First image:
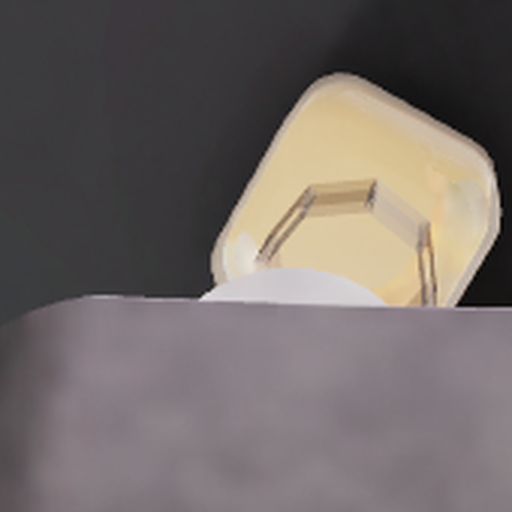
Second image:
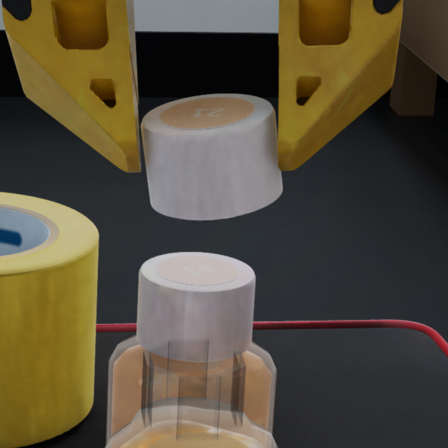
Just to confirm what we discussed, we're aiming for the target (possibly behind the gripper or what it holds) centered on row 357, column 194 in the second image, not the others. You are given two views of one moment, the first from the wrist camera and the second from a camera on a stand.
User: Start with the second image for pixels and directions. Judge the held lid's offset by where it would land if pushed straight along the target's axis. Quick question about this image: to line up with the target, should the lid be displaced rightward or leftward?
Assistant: It should be displaced leftward.
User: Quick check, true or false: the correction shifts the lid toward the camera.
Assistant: True
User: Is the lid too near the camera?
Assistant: No
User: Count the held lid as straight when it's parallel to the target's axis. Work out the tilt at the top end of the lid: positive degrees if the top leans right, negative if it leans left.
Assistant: -9.0°
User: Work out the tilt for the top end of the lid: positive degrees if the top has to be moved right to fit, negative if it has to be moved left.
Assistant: +9.0°
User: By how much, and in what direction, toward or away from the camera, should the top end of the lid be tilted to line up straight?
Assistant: 2.9° away from the camera
